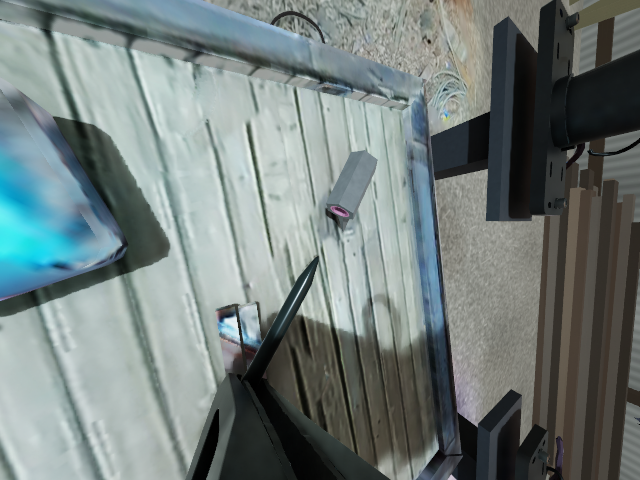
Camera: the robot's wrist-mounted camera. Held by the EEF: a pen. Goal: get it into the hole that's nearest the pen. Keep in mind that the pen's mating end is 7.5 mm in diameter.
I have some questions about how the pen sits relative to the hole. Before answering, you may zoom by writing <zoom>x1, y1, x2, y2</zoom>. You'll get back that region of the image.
<zoom>230, 190, 370, 330</zoom>
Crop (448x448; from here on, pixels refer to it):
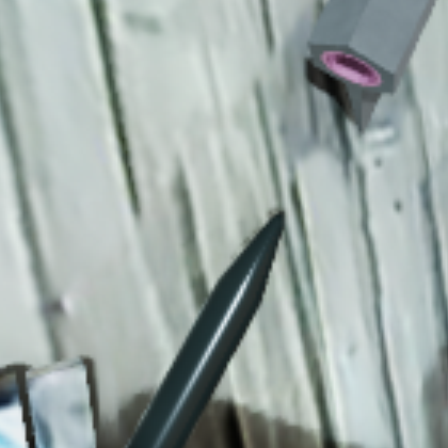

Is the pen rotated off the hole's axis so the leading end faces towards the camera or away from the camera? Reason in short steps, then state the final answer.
If it were straight, the pen would be seen about 84° from end-on
It's seen about 88° from end-on
Its back end leans 88 - 84 = 4° away from the camera, so its leading end points towards the camera
Answer: towards

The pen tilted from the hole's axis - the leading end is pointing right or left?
right

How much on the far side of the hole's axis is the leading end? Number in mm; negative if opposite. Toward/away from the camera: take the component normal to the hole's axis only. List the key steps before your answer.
Leading end at [283, 209], hole at [351, 69]
Gap along the axis ≈ 26.2 mm
Pushed straight in, it lands at [353, 62]
Its miss has a component of 6.9 px towards the camera
Scale that way ≈ 2.23 px/mm
Offset = 6.9 / 2.23 = 3.1 mm
Answer: -3.1

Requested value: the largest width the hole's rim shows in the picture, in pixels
56 px

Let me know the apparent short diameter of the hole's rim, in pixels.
20 px

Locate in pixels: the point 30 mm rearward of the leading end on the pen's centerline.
[186, 388]

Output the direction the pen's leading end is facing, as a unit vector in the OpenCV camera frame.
[0.48, -0.87, 0.11]

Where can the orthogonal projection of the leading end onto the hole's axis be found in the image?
[283, 212]
